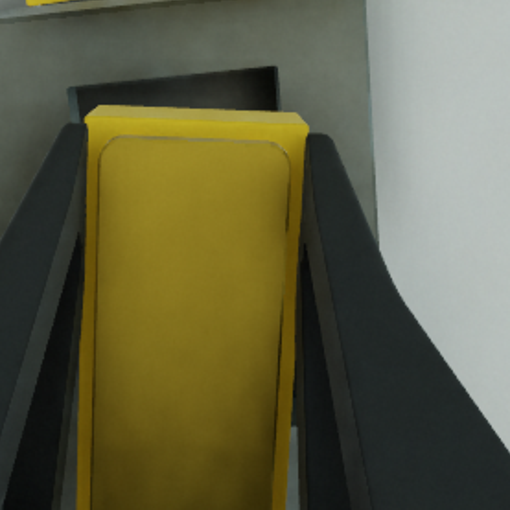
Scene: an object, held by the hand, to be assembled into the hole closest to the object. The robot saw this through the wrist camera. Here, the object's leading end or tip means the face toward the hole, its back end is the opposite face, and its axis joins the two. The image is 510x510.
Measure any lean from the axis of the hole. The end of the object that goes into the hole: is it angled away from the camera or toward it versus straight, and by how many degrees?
Away from the camera, 6°
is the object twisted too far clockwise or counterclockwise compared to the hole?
clockwise
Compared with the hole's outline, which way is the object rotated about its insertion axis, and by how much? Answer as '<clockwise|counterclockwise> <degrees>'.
clockwise 8
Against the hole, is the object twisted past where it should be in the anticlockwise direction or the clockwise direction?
clockwise
